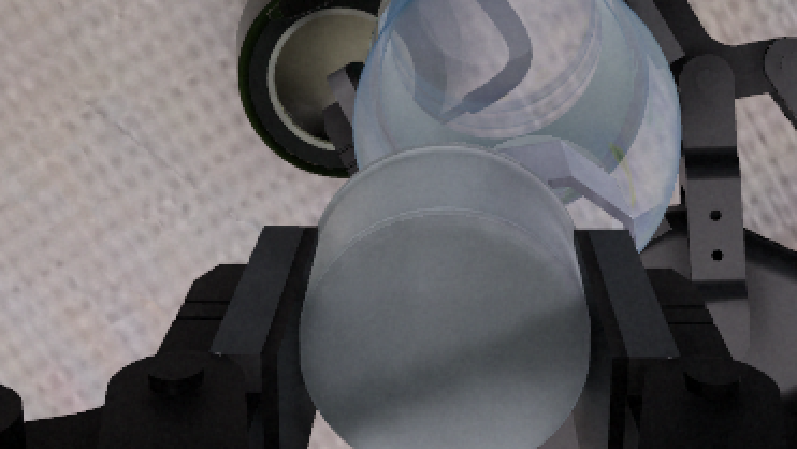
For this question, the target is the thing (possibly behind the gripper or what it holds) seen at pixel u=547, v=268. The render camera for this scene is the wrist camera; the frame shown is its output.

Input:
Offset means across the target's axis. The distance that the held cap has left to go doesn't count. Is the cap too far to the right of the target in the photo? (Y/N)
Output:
N
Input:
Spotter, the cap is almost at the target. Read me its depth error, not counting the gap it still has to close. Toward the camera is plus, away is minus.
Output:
+7.7 mm
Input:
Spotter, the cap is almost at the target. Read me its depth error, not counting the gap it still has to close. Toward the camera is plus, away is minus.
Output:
+7.7 mm
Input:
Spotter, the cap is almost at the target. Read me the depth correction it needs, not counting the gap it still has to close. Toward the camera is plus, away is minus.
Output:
-7.7 mm
